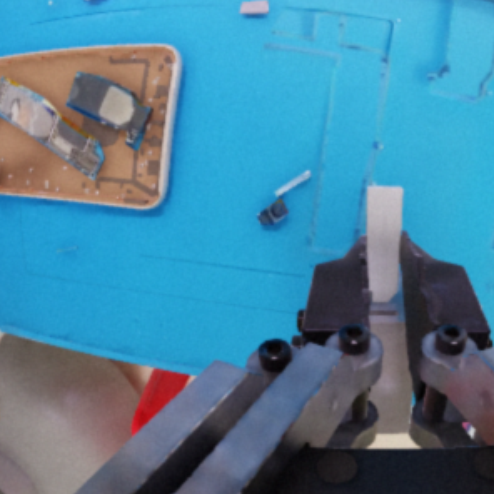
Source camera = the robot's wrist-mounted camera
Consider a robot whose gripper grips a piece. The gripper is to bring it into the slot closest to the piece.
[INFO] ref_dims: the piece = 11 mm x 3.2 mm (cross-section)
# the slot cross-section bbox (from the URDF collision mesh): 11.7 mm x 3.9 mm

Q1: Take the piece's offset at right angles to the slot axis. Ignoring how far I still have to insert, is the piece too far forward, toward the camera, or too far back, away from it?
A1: It's too far back.
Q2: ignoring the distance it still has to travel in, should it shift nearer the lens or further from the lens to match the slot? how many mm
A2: nearer the lens, 7 mm
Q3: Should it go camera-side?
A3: Yes.
